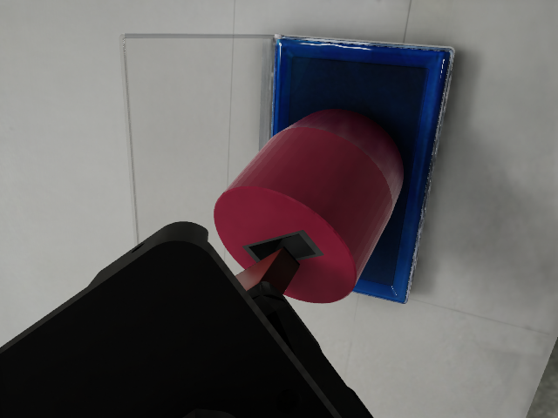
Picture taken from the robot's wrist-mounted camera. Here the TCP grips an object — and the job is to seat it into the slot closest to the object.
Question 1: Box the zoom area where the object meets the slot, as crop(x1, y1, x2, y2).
crop(220, 190, 340, 310)
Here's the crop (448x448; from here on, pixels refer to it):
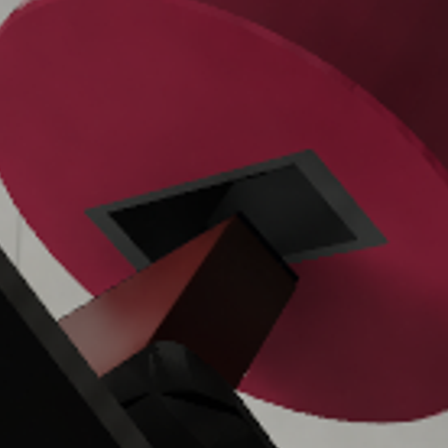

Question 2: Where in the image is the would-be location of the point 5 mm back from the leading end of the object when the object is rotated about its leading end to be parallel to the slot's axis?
(151, 332)

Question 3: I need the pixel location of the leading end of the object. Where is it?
(174, 299)

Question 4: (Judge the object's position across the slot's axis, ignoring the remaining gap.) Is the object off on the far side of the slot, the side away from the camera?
Yes

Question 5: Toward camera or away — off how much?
7.5 mm away from the camera.

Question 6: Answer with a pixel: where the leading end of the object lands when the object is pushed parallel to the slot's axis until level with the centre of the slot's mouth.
(204, 254)

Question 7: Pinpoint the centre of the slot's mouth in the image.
(226, 225)

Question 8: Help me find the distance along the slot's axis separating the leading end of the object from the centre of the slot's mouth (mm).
6.9

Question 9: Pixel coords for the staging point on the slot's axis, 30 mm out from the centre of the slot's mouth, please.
(81, 438)

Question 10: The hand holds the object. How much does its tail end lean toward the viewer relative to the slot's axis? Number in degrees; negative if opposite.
16

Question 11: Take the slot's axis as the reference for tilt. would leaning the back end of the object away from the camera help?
yes

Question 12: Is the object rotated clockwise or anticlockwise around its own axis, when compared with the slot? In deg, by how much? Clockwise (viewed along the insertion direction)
7 deg anticlockwise

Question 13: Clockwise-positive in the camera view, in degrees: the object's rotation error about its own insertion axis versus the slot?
-7°

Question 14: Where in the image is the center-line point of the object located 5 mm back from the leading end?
(155, 326)

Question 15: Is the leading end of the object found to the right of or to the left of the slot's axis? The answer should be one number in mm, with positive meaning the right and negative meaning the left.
-0.2
